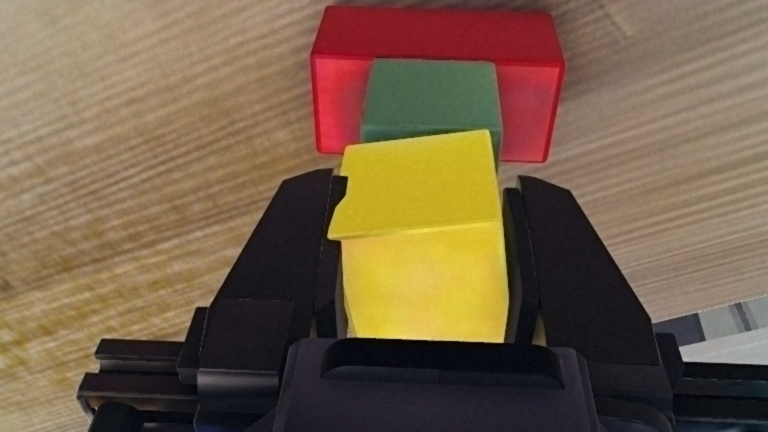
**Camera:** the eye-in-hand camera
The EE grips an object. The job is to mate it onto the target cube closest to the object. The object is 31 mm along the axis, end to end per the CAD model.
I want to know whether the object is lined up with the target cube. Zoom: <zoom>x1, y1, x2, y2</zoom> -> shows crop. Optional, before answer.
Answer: <zoom>330, 40, 610, 320</zoom>
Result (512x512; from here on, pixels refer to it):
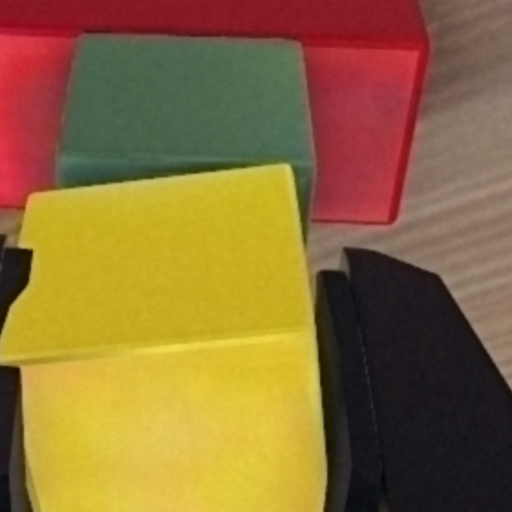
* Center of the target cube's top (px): (179, 267)
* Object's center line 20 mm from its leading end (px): (172, 395)
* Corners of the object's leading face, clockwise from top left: (26, 190), (291, 159), (309, 372), (72, 395)
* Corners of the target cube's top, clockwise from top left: (52, 155), (319, 165), (292, 366), (58, 355)
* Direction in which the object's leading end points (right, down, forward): [0.06, -0.58, 0.81]
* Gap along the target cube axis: 4.2 mm
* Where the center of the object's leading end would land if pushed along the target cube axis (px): (175, 263)
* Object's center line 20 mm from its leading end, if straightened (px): (170, 407)
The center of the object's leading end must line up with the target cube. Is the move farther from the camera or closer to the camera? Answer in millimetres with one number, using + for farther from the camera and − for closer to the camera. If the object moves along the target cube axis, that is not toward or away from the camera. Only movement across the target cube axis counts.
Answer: +0.5
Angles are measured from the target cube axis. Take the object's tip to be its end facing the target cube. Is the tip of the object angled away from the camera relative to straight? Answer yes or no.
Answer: yes
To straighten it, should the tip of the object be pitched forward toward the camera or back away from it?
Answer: The tip should be pitched forward toward the camera.
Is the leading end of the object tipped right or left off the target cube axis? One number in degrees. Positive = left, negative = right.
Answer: +1
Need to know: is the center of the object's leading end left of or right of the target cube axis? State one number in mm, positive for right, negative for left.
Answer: -0.6
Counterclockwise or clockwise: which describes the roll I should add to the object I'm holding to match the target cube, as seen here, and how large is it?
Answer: Clockwise, 10°.
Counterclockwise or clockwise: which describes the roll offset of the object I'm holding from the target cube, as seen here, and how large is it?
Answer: Counterclockwise, 10°.
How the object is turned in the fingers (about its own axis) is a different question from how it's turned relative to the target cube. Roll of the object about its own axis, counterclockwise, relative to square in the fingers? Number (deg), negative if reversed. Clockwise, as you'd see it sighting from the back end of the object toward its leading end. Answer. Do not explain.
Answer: +9
